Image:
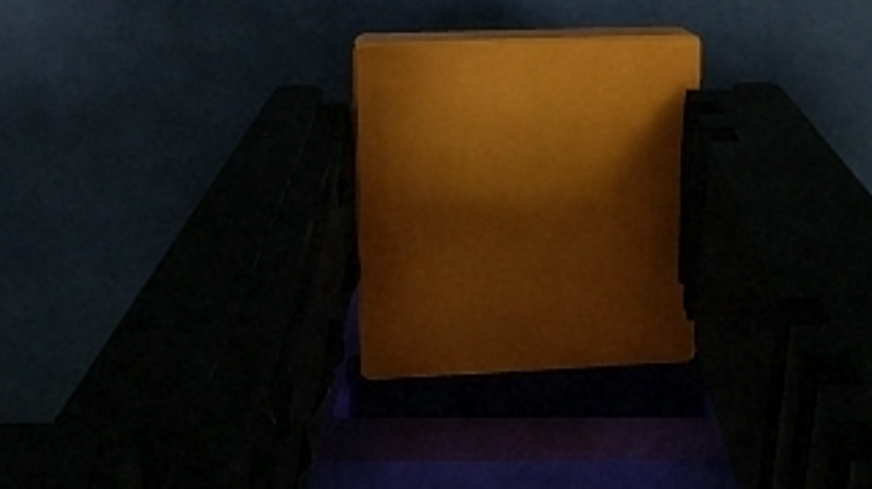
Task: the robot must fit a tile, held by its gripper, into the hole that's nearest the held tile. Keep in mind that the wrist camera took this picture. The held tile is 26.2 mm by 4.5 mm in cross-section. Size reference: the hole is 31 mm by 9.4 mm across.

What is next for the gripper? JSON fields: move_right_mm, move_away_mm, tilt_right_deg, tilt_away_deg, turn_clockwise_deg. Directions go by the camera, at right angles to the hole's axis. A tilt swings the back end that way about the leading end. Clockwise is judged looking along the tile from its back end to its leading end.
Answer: {"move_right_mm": 0.2, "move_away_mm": 1.8, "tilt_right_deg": 0, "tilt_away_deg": -1, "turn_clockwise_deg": 5}
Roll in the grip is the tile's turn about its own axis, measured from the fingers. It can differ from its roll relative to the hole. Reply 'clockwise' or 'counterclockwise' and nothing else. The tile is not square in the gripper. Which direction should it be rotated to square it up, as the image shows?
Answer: clockwise
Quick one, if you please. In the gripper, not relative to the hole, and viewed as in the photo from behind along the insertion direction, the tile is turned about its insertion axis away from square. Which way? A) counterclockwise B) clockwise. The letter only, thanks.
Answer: A
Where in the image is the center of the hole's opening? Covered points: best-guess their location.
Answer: (529, 384)
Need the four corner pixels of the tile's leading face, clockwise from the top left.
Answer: (362, 352), (678, 335), (695, 363), (360, 382)
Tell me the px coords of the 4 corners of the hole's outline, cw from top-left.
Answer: (348, 354), (704, 353), (734, 416), (331, 418)
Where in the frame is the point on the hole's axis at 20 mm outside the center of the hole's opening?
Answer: (530, 148)
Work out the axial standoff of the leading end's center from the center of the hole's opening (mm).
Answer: 3.3
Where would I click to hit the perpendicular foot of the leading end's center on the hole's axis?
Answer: (529, 346)
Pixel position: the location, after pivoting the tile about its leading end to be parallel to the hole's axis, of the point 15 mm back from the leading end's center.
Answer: (527, 176)
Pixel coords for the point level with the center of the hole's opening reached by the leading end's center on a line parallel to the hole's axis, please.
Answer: (526, 396)
